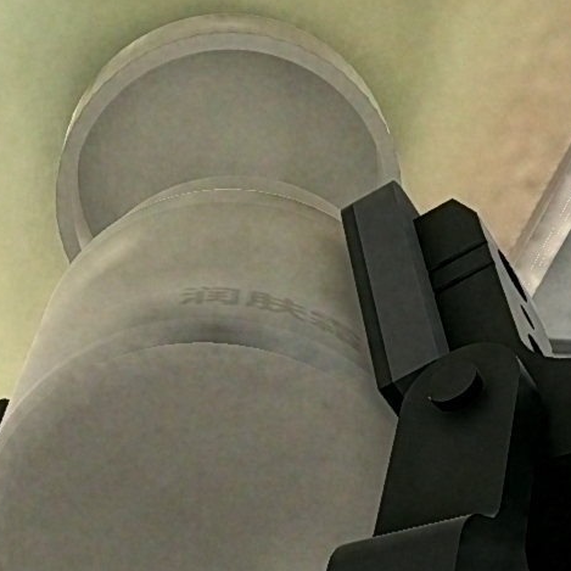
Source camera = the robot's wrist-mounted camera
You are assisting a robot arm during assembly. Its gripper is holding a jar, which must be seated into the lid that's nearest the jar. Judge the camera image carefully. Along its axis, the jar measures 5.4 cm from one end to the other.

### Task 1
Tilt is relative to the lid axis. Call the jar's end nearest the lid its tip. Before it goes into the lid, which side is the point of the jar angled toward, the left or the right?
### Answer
It's angled toward the right.
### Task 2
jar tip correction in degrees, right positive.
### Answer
-4
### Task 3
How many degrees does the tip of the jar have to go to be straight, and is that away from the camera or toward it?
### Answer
2°, away from the camera
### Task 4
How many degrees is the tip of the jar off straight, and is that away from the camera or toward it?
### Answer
2°, toward the camera
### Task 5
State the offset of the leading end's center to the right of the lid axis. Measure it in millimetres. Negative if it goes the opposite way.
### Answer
0
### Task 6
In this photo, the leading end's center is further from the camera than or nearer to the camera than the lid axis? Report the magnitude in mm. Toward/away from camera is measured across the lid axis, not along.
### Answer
12 mm further
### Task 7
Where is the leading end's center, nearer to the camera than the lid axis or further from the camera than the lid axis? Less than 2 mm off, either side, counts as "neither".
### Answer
Further
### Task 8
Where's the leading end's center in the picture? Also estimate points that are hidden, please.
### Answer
(238, 329)
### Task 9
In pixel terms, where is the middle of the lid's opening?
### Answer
(229, 203)
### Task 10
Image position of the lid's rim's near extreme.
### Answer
(221, 48)
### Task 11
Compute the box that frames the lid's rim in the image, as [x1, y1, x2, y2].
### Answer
[71, 48, 387, 348]
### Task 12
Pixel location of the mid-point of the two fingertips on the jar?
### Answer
(215, 379)
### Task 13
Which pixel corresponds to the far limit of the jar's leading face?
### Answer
(246, 472)
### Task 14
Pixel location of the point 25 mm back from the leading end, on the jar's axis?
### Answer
(226, 419)
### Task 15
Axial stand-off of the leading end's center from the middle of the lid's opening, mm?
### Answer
17 mm
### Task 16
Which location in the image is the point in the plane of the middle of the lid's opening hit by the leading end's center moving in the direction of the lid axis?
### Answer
(235, 283)
